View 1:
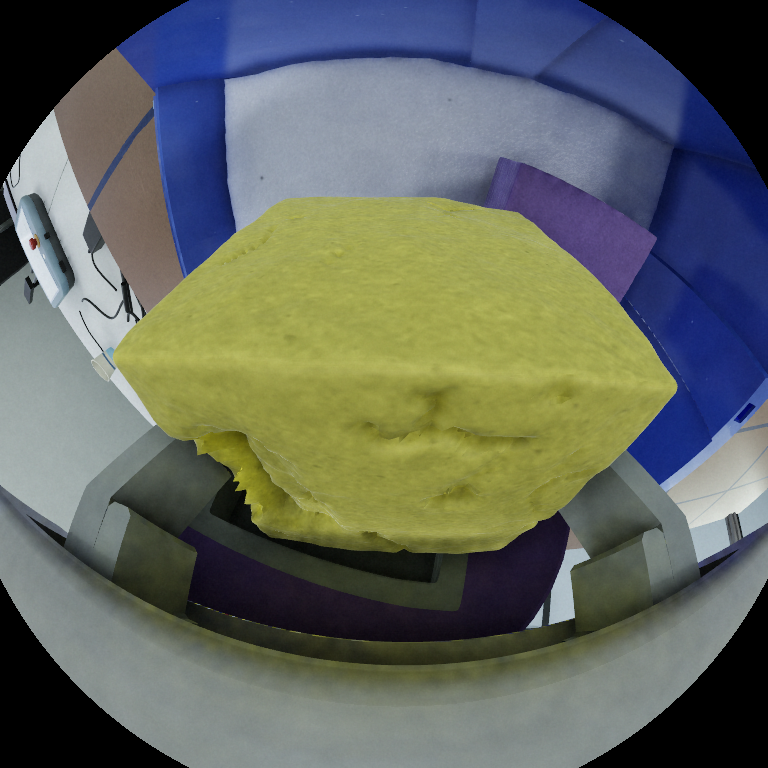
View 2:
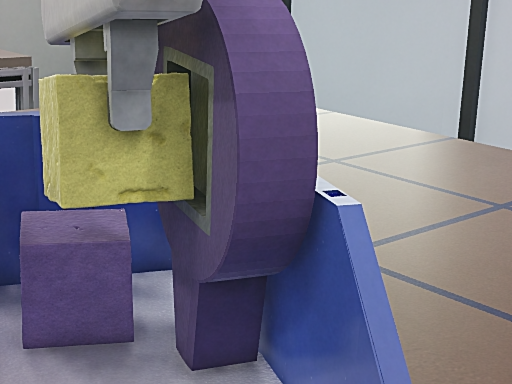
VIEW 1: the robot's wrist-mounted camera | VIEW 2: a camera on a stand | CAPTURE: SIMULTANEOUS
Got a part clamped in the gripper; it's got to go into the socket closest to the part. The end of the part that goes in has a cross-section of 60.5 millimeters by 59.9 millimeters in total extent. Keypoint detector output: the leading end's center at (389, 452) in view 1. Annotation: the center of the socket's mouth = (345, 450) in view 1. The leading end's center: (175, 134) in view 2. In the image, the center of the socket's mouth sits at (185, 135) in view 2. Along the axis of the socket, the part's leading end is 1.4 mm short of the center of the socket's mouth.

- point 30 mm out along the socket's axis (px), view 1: (334, 379)
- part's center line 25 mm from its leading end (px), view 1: (394, 395)
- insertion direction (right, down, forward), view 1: [-0.02, 0.69, 0.72]
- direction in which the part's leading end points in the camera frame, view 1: [-0.02, 0.69, 0.72]
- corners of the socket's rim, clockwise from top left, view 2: (167, 59), (208, 78), (206, 220), (166, 183)
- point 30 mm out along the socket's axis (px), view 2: (125, 139)
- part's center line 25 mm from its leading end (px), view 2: (126, 136)
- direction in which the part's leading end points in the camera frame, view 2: [0.93, -0.07, 0.36]
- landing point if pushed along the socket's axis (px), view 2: (177, 134)
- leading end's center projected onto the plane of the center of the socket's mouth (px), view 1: (389, 454)
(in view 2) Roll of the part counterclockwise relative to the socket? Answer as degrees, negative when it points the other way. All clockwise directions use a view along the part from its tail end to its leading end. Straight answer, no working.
10
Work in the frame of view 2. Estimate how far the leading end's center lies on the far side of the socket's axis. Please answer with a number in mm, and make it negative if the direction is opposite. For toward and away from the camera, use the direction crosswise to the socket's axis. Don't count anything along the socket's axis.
13.1
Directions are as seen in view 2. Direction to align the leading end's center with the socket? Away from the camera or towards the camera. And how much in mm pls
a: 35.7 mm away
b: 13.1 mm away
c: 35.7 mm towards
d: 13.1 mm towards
d
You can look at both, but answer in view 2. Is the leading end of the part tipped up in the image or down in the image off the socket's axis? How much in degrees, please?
0°
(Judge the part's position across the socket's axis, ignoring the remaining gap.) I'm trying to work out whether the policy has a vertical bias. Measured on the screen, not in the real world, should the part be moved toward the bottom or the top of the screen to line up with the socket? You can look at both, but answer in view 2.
Bottom
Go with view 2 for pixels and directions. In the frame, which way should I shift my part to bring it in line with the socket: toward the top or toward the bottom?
bottom
